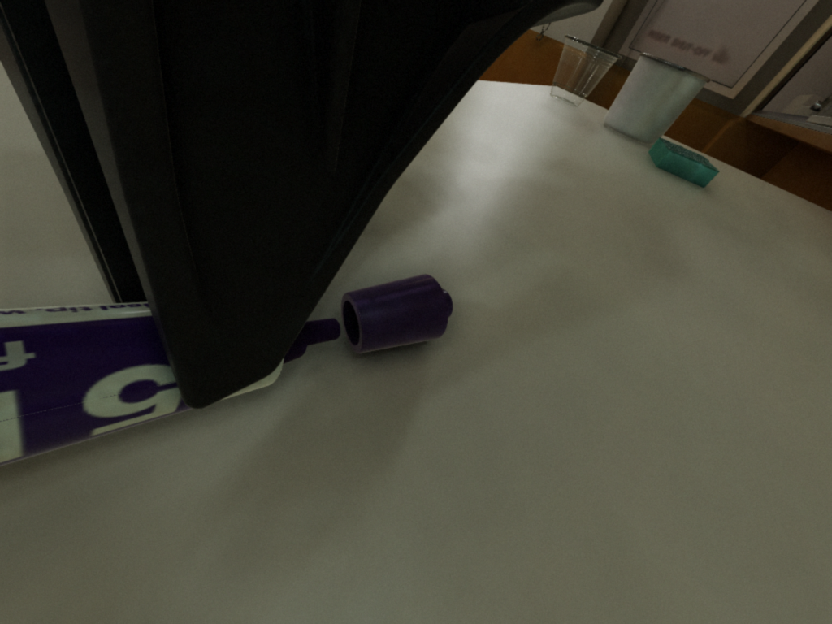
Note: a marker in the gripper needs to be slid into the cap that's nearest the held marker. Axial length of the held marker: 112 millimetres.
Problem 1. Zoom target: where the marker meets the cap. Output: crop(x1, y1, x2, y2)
crop(280, 270, 400, 390)
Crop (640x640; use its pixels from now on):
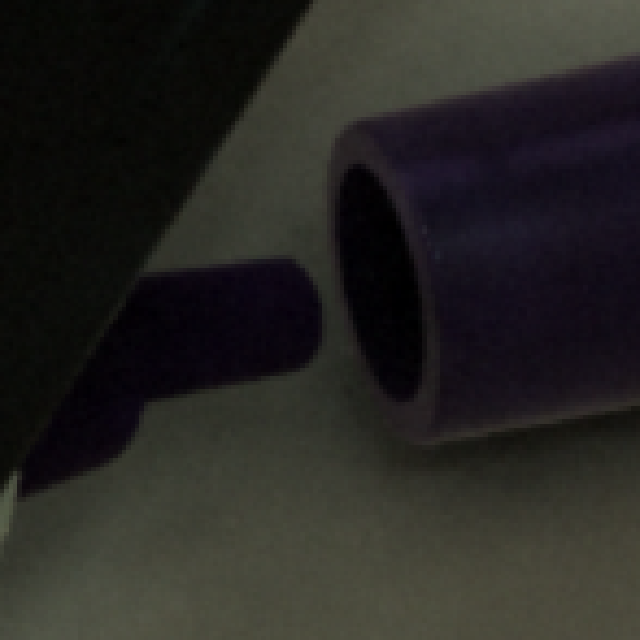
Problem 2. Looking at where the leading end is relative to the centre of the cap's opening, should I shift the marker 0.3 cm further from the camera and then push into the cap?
No. Swing the marker's back end 26 degrees further from the camera, pivoting on its leading end. Then make that move, and guide it straight in.
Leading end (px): (319, 308)
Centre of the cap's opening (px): (378, 284)
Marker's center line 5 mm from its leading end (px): (225, 324)
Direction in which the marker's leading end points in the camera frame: [0.57, -0.09, 0.82]
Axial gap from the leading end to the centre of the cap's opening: 0.4 cm
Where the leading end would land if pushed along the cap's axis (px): (397, 291)
